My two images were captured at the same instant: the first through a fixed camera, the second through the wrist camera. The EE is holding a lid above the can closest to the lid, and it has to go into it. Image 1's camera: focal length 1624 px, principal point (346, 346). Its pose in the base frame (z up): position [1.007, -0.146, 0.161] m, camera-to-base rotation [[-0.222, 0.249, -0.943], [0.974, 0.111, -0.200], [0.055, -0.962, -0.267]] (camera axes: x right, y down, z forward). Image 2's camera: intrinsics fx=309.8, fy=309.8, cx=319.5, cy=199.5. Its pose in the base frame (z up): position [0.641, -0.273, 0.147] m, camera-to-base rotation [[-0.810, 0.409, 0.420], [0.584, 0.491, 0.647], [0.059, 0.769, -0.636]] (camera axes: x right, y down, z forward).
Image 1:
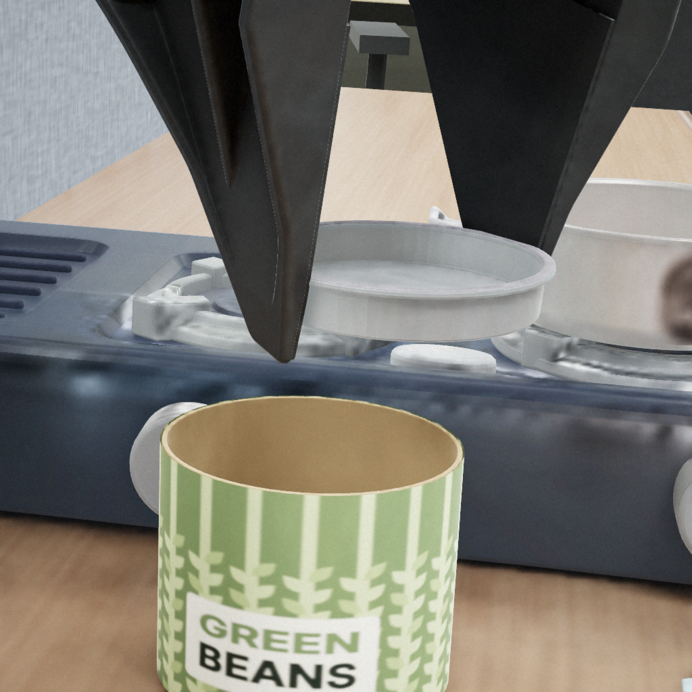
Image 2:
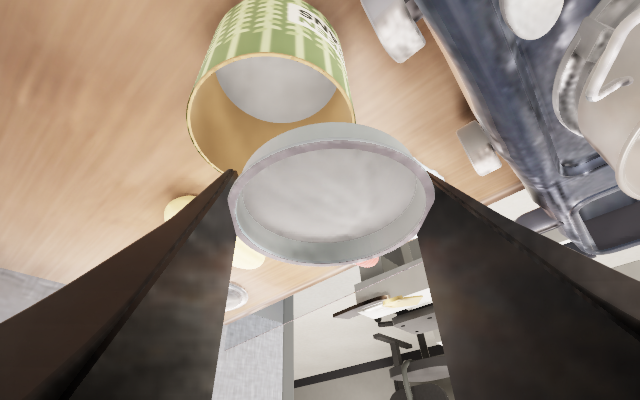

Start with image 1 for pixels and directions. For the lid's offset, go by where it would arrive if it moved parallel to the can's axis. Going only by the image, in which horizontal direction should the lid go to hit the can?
Leftward
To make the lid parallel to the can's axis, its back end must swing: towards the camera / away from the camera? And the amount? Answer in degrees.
away, 0.8°
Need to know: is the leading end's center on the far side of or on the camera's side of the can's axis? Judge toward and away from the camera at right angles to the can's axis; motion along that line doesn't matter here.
far side
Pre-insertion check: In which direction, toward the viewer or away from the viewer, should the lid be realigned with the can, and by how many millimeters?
Toward the viewer, 11 mm
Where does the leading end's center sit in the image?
(399, 303)
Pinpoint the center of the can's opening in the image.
(312, 441)
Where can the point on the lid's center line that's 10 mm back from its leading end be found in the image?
(402, 256)
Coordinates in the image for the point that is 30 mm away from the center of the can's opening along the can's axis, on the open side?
(319, 301)
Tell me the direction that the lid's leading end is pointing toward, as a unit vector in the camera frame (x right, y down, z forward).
[-0.05, 0.96, 0.28]
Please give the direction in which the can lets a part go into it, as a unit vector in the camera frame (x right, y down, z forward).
[-0.05, 0.96, 0.27]
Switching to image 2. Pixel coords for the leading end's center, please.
(329, 193)
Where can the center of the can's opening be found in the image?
(273, 134)
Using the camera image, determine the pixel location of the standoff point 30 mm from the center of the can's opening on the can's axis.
(270, 194)
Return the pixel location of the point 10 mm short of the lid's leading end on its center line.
(331, 217)
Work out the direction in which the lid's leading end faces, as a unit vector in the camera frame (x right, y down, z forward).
[-0.05, -0.78, 0.63]
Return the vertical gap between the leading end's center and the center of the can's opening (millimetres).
28 mm
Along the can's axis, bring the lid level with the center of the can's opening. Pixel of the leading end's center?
(323, 139)
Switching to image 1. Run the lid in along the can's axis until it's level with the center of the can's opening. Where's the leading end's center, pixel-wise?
(390, 430)
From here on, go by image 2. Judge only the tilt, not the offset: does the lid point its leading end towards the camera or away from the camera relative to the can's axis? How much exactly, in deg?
towards, 0.5°
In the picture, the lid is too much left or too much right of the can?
Too much right
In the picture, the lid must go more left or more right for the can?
More left
